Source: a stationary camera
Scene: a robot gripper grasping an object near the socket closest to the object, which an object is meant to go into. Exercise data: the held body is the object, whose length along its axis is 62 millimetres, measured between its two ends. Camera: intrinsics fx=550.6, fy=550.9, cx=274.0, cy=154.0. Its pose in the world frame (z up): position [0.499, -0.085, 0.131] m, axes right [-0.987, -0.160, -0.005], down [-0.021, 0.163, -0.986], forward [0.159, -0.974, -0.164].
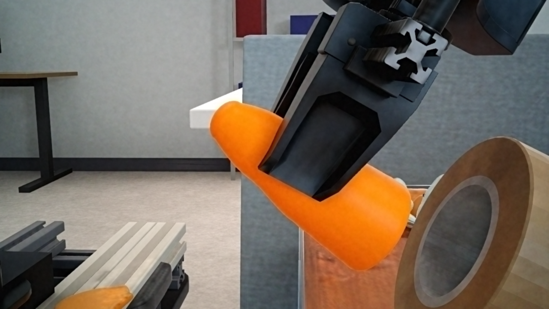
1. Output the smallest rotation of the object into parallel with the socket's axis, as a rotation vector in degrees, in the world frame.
[2, 9, -8]
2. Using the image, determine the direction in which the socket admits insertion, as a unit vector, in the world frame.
[-0.88, -0.16, -0.44]
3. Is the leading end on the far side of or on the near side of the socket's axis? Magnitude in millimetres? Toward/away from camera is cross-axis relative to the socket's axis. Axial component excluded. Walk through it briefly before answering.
Leading end at (379,227), socket at (452,238)
Gap along the axis ≈ 20.1 mm
Pushed straight in, it lands at (435,253)
Its miss has a component of 9.3 px to the far side
Scale that way ≈ 1.41 px/mm
Offset = 9.3 / 1.41 = 6.6 mm
So: 6.6 mm to the far side
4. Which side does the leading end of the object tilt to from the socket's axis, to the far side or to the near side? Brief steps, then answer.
If it were straight, the object would be seen about 72° from end-on
It's seen about 62° from end-on
Its tail end leans 72 - 62 = 10° to the near side, so its leading end points to the far side
So: far side
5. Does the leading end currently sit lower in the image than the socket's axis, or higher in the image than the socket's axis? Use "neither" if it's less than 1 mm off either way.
lower
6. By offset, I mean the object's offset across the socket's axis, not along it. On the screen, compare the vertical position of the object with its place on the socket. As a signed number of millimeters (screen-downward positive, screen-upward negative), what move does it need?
-6.4 mm
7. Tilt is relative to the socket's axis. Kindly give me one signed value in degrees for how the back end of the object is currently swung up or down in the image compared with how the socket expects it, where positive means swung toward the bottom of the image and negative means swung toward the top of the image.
-6°
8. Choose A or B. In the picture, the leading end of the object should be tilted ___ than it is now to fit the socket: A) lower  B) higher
B
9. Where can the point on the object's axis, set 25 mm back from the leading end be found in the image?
(314,187)
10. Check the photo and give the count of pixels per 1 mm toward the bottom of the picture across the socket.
3.3
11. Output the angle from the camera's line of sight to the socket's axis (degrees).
65
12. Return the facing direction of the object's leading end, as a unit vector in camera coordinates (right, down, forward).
[0.82, 0.51, 0.26]
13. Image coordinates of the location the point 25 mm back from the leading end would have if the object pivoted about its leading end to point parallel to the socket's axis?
(307,193)
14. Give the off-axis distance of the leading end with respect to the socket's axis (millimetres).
9.2
